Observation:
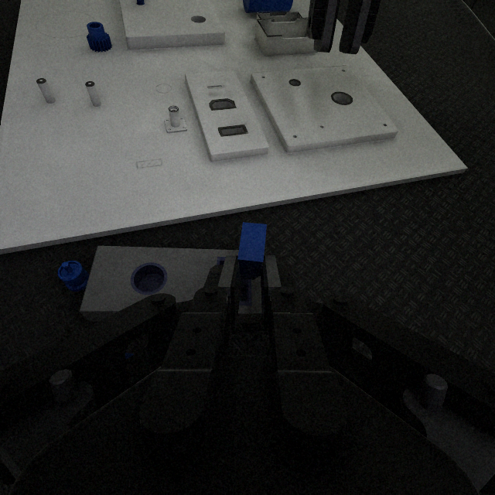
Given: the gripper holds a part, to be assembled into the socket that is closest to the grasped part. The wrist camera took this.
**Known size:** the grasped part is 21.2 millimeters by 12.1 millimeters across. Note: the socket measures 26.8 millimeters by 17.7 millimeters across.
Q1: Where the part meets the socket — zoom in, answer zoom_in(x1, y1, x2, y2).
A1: zoom_in(190, 200, 300, 310)
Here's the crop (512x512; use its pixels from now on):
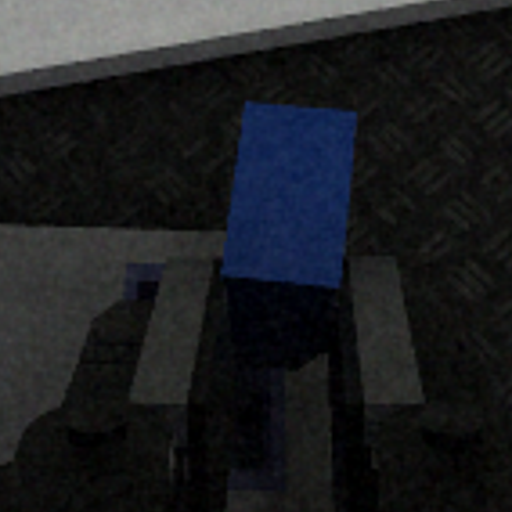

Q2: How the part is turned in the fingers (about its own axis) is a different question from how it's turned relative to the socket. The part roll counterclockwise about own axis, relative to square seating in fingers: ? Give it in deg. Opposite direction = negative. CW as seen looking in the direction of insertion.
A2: -6

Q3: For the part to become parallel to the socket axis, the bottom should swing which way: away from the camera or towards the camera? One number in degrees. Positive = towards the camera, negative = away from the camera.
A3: 4

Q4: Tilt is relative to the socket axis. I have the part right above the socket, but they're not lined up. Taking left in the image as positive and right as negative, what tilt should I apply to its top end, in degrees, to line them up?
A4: -5°

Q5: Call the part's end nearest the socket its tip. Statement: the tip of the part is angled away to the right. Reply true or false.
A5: true

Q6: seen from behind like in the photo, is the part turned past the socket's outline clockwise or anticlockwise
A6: clockwise
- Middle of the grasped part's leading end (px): [289, 304]
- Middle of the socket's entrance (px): [202, 372]
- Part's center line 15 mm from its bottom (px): [289, 246]
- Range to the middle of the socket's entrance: 19.1 cm
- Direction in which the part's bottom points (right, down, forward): [0.01, 0.48, 0.88]
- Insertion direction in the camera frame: [-0.08, 0.52, 0.85]
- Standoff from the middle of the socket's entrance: 20.0 mm
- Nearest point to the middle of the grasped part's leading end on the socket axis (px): [210, 299]
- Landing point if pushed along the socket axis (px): [274, 376]
